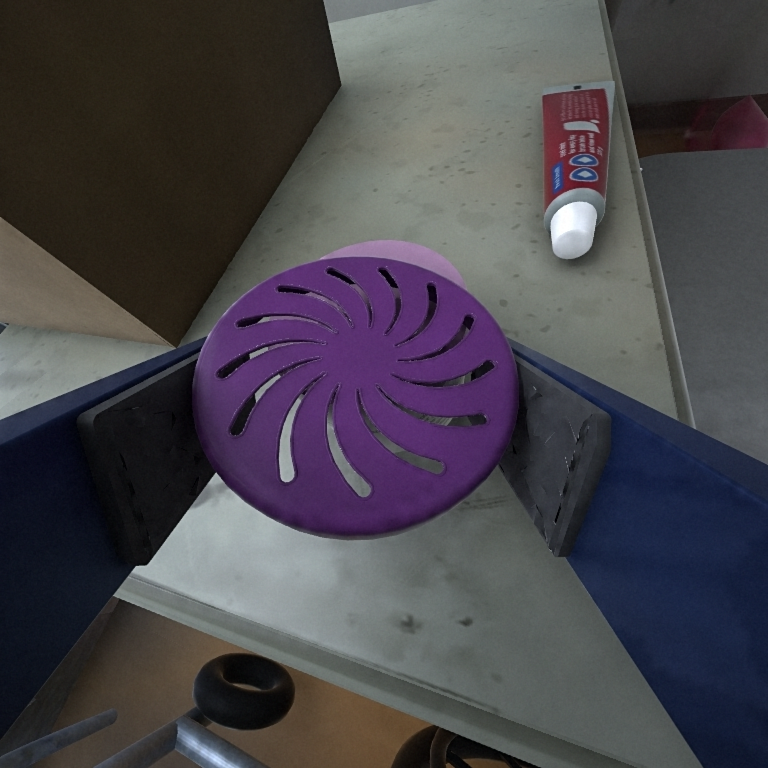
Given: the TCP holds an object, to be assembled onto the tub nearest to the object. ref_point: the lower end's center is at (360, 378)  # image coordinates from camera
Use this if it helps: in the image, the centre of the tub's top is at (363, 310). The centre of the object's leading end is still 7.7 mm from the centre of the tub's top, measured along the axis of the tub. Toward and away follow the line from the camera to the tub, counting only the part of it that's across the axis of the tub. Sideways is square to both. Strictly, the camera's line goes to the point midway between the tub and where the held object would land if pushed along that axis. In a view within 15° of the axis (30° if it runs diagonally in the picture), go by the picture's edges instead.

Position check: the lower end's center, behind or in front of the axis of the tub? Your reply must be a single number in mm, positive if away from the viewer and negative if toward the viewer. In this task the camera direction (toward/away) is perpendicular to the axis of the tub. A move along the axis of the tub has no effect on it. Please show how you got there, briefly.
Lower end at (360, 378), tub at (363, 310)
Gap along the axis ≈ 7.7 mm
Pushed straight on, it lands at (369, 394)
Its miss has a component of 78.5 px toward the viewer
Scale that way ≈ 3.16 px/mm
Offset = 78.5 / 3.16 = 24.8 mm
Final answer: -24.8
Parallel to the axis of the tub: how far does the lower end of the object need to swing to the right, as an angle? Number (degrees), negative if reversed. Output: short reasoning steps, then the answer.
Lower end at (360, 378)
10 mm back along its center line: (359, 350)
If it were straight, that would be at (347, 353)
The difference has a component of 12.2 px to the right
At about 5.35 px/mm, that's 12.2 / 5.35 = 2.3 mm
Its top leans asin(2.3 / 10) = 13° that way, so its lower end points to the left
Final answer: 13
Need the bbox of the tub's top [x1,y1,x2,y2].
[267, 239, 470, 405]
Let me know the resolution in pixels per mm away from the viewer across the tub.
2.7
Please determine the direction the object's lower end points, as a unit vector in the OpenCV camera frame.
[-0.04, 0.52, 0.86]
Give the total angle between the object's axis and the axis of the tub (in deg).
13°
